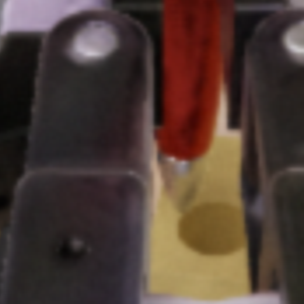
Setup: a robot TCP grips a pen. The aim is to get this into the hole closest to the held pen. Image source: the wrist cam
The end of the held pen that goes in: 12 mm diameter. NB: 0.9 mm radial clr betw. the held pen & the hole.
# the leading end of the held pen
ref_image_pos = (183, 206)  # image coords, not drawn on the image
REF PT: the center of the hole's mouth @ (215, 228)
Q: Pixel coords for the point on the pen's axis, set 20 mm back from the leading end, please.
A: (184, 119)

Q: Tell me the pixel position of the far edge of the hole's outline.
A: (215, 202)

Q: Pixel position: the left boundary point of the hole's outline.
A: (176, 228)

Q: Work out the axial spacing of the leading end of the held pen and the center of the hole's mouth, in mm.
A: 2.5 mm

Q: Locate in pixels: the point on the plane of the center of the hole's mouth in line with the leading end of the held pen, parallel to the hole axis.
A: (183, 217)

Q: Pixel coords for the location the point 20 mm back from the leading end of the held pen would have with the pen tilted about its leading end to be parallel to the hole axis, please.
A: (183, 116)

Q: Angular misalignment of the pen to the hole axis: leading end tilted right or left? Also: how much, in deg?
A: Left, 1°

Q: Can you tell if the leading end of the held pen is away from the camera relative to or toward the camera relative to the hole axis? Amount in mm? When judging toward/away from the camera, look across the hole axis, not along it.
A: Away, 2.7 mm

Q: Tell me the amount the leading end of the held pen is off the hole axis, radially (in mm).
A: 6.4 mm
